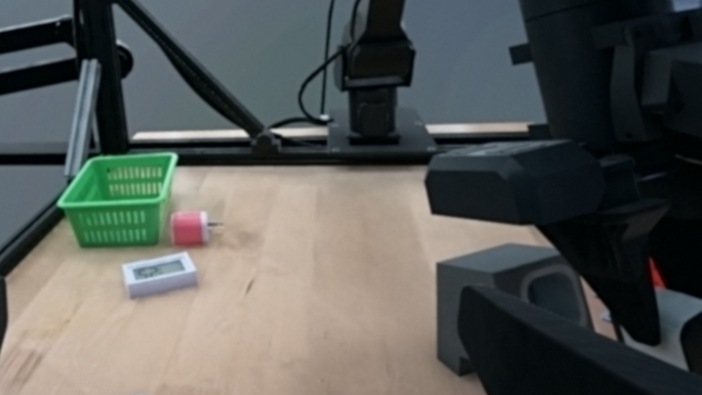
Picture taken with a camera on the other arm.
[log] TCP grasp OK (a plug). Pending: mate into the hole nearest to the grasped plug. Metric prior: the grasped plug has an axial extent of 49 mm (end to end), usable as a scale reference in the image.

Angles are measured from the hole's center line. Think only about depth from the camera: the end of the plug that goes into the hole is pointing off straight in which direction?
Toward the camera

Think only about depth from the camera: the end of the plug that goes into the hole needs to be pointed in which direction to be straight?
Away from the camera

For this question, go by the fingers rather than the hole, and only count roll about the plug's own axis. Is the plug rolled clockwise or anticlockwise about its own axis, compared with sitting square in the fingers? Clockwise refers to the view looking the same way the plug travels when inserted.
Anticlockwise

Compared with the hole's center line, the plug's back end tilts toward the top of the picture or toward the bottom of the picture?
Down

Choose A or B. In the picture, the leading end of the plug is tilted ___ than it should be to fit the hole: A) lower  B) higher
B

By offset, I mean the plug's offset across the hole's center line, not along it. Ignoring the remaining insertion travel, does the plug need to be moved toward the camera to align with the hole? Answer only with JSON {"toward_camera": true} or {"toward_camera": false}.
{"toward_camera": false}
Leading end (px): (599, 303)
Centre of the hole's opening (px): (554, 303)
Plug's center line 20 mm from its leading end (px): (640, 318)
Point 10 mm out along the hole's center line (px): (570, 307)
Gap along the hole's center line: 28.4 mm
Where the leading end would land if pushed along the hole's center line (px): (551, 293)
